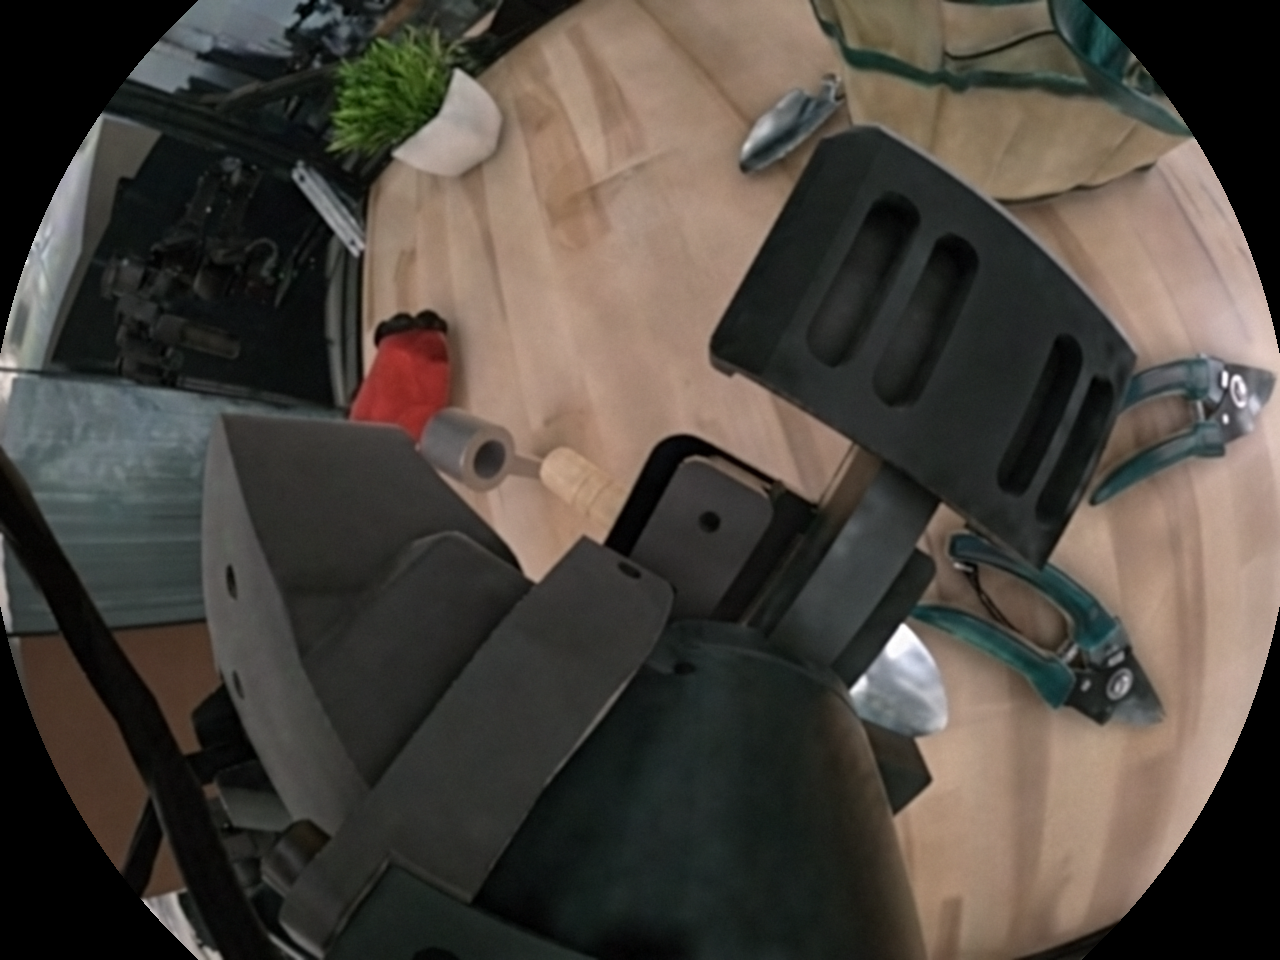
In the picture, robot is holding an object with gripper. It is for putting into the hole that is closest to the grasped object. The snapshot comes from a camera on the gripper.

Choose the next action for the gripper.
Tilt the object's rear end 11° up in the image and 7° towards the camera, pivoting on its leading end. Shift the object 9 mm down in the image and 1 mm towards the camera. Then guide it straight in.
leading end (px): (551, 462)
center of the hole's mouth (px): (489, 459)
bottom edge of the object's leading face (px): (541, 478)
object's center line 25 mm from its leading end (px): (600, 498)
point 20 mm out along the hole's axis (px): (521, 475)
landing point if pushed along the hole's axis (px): (500, 440)
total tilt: 13°
